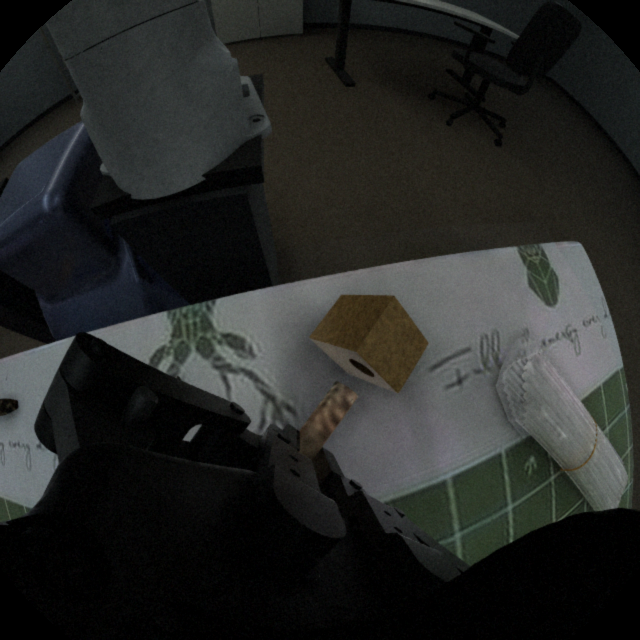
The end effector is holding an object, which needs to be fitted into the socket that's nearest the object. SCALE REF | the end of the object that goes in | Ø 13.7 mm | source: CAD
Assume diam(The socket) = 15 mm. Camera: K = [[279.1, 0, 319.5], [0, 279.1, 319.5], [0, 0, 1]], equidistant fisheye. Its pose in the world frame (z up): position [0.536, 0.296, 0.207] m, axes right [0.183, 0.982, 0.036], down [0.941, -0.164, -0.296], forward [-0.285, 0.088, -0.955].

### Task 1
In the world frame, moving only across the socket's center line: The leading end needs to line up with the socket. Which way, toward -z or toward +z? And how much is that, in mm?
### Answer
2.7 mm +z

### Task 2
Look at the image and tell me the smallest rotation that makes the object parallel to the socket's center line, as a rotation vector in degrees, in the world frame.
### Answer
[0, 0, 0]

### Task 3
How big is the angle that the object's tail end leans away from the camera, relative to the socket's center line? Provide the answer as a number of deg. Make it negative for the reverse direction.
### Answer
0

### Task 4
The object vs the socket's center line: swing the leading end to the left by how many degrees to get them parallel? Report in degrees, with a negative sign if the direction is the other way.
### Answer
0

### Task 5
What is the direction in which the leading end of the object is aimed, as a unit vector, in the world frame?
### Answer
[-0.69, 0.72, -0.01]

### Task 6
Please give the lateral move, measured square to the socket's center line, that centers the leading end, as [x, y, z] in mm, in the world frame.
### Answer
[-0.1, -0.1, 2.7]

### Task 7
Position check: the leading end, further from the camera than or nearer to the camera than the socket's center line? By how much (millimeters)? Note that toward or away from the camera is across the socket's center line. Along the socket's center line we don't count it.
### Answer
Hard to tell from this view: somewhere between 1.0 mm nearer and 9.0 mm further. A closer look or another angle would help.

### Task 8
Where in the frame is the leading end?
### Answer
x=347, y=388

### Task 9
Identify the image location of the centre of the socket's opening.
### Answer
x=361, y=368

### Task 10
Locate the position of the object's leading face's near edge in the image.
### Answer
x=348, y=386

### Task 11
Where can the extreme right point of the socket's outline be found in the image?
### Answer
x=374, y=376

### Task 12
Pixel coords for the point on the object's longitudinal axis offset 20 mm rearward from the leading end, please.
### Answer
x=323, y=421

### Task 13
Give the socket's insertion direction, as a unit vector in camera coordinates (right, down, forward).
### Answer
[0.59, -0.77, 0.26]

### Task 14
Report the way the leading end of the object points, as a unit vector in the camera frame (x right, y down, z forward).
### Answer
[0.59, -0.77, 0.27]

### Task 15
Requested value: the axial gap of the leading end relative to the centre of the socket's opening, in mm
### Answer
12.0

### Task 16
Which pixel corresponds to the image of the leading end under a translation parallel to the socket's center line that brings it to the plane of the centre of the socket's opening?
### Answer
x=360, y=368
